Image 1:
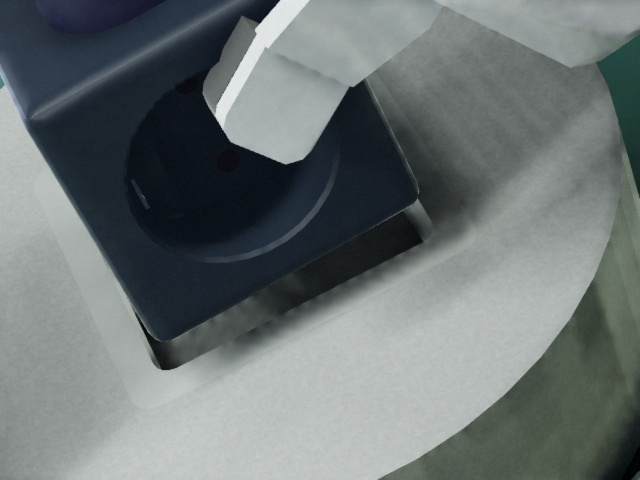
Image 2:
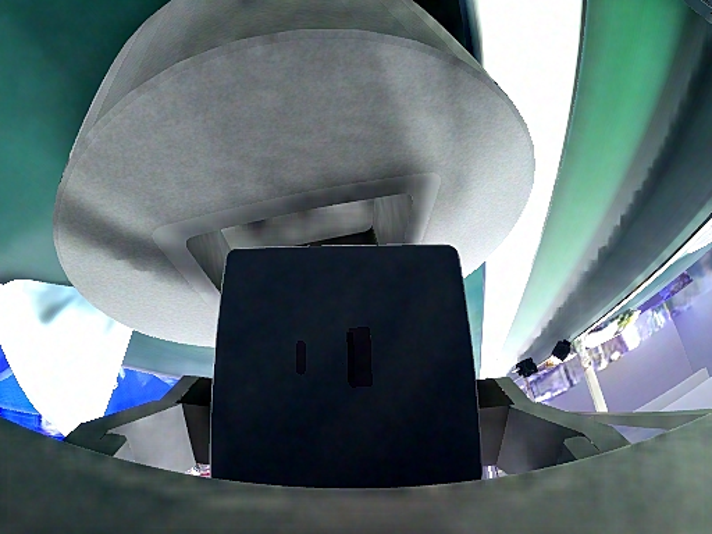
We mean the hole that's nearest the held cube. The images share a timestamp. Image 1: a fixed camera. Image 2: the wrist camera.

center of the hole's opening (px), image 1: (246,206)
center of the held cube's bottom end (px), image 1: (253,210)
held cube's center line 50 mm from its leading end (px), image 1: (144,9)
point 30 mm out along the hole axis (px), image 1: (200,106)
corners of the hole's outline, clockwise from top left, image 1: (66,183), (326,52), (441,232), (159,376)
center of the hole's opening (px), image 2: (309,270)
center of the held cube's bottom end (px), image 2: (343,284)
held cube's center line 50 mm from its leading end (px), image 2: (346,454)
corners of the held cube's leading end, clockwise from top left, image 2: (229,243), (454,238), (416,310), (273,313)
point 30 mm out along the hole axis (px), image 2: (329,362)
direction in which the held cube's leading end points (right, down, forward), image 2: [-0.03, -0.90, 0.43]
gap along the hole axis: 7.5 mm
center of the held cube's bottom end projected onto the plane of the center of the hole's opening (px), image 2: (338,263)
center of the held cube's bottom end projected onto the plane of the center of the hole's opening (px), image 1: (265,235)

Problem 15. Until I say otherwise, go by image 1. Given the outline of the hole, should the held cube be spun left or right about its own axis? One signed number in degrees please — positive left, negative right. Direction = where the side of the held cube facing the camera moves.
1

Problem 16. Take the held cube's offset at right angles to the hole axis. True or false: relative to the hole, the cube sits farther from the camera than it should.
False

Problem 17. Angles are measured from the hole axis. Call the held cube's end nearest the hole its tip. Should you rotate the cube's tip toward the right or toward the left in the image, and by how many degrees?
Toward the left, 3°

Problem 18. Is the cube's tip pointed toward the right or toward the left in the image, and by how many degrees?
Toward the right, 3°

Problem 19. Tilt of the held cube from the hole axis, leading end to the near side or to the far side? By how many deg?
near side, 12 degrees

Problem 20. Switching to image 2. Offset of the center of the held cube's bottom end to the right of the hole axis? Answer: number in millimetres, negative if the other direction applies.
9.4

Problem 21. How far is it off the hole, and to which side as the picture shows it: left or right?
9.4 mm to the right
